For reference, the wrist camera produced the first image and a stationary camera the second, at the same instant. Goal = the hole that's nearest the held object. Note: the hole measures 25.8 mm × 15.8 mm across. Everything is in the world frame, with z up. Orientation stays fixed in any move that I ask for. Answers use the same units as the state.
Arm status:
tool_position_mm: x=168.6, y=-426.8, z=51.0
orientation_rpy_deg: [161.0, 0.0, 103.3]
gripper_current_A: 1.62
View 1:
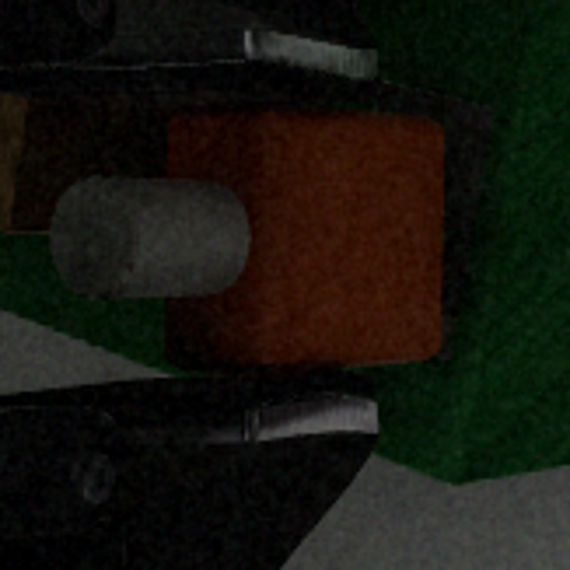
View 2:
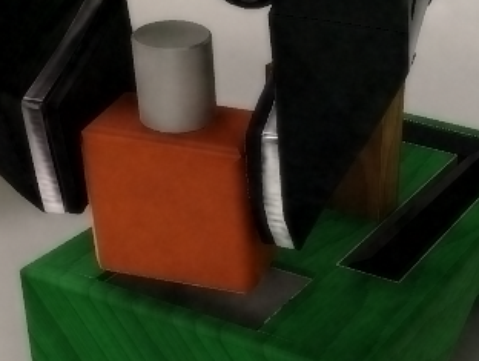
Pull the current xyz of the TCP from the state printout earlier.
x=168.6, y=-426.8, z=51.0

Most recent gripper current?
1.62 A

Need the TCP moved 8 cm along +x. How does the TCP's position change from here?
x=80.0, y=0.0, z=0.0
